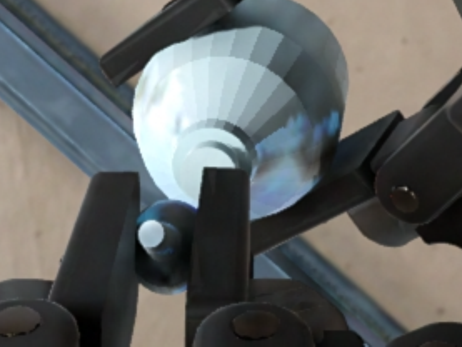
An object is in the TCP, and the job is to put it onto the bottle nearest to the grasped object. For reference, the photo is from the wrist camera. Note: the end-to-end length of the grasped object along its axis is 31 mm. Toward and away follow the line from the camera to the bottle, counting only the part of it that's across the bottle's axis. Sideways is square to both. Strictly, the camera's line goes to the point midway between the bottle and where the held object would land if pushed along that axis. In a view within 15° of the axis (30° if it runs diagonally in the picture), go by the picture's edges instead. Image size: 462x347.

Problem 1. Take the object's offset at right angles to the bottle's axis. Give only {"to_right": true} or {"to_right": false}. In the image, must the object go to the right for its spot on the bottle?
{"to_right": true}
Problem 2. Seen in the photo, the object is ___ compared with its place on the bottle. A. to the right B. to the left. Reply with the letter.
B
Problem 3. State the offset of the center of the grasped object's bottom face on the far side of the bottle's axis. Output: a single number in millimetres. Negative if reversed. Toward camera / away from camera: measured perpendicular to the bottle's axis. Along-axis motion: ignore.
6.7
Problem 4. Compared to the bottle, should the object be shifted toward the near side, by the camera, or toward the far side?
Toward the near side, 6.7 mm.
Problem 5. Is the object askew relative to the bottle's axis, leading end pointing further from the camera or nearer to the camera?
further
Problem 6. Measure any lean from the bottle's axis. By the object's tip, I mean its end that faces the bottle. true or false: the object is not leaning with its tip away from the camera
false
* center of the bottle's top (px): (208, 175)
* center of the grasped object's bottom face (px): (169, 246)
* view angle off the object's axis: 6°
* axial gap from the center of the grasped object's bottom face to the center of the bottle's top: 15.0 mm
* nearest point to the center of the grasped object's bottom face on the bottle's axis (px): (194, 207)
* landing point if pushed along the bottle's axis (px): (185, 210)
